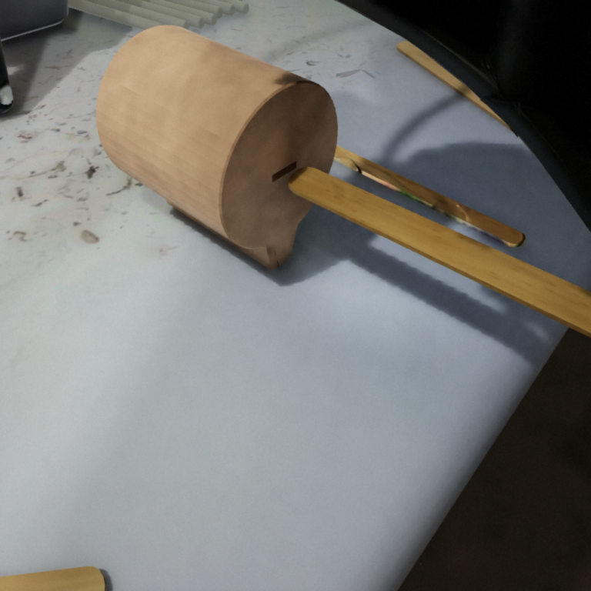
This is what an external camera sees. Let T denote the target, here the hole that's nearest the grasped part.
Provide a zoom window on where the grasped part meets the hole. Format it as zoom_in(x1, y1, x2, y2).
zoom_in(230, 80, 390, 240)
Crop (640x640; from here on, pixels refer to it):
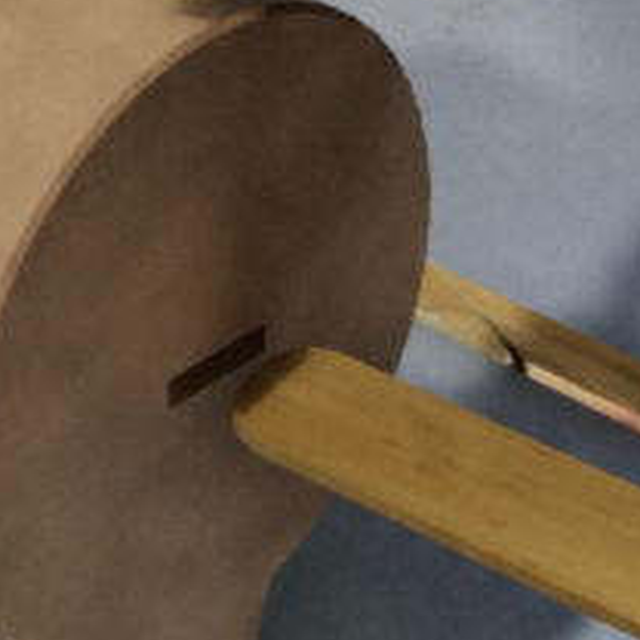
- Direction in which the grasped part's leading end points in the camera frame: [-0.77, -0.46, 0.45]
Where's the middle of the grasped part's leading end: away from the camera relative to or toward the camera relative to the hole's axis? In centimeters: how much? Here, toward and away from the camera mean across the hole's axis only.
0.04 cm away
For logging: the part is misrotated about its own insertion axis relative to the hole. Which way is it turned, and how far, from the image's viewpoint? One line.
counterclockwise 15 degrees
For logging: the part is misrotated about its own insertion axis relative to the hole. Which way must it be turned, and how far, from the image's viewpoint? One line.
clockwise 15 degrees
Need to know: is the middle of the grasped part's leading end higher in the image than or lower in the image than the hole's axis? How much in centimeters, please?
0.02 cm higher
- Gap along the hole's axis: 0.33 cm
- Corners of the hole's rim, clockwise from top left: (168, 380), (266, 322), (264, 351), (168, 409)
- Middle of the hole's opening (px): (217, 365)
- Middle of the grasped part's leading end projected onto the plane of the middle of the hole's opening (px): (221, 365)
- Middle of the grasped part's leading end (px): (251, 381)
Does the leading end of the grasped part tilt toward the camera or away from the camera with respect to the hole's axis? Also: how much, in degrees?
0 deg
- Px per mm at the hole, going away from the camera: 6.9
